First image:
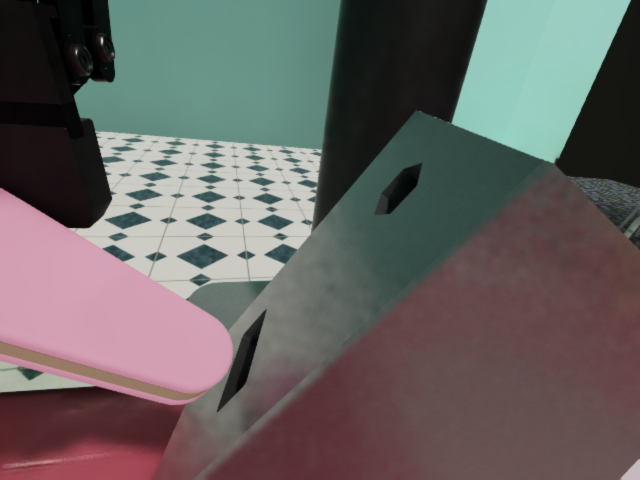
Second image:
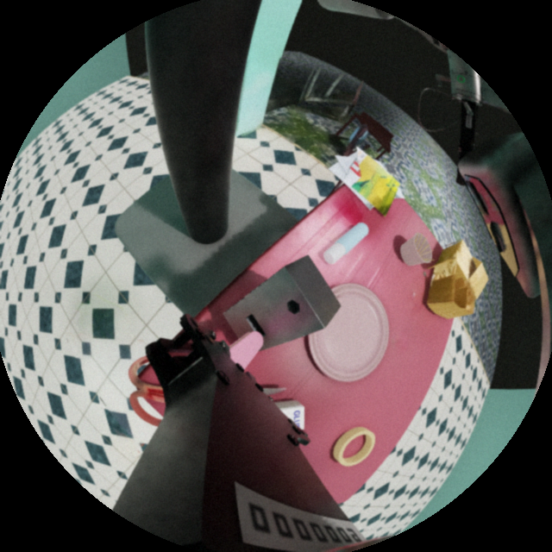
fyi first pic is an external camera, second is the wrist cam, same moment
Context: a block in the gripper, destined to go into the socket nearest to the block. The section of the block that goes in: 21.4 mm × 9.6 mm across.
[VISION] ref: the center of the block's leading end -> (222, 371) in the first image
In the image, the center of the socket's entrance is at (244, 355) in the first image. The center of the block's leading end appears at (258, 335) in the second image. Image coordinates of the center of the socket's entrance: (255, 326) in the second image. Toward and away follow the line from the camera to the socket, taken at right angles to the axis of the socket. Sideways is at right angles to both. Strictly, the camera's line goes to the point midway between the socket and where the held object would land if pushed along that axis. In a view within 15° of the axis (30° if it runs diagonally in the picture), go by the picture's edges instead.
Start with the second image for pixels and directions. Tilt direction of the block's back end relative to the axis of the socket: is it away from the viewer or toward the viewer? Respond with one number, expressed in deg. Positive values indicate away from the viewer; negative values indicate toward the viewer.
-1
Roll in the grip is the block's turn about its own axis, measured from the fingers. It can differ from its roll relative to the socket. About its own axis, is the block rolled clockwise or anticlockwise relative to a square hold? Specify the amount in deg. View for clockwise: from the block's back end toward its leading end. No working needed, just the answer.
clockwise, 10°
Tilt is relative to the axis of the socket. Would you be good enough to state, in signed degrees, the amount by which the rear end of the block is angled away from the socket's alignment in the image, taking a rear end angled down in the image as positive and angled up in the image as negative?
+5°
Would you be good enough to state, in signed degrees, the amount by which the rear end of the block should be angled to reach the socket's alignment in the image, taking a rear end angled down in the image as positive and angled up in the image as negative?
-5°
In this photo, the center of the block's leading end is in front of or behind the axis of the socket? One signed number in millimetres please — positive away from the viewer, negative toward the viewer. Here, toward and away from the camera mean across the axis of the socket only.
-0.4
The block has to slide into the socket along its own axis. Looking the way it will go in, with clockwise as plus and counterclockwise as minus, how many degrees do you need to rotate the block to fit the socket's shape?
-9°
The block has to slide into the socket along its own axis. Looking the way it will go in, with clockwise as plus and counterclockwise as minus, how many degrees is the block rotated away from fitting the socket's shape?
+9°
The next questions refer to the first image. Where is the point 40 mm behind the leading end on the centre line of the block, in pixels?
(19, 279)
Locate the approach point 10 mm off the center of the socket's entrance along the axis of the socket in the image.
(208, 335)
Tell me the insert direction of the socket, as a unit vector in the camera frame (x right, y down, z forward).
[0.79, 0.56, 0.25]
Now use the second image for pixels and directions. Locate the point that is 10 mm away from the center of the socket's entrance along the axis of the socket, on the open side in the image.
(248, 331)
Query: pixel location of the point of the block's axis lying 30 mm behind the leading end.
(238, 355)
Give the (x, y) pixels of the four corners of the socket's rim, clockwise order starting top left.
(245, 317), (252, 313), (266, 335), (259, 338)
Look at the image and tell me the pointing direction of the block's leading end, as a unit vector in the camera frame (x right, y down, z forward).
[0.50, -0.36, 0.78]
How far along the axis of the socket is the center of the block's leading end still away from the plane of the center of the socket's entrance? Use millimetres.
4.2 mm
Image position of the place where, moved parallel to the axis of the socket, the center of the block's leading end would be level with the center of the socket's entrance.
(261, 333)
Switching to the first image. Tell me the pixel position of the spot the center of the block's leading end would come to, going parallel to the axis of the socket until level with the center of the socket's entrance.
(238, 380)
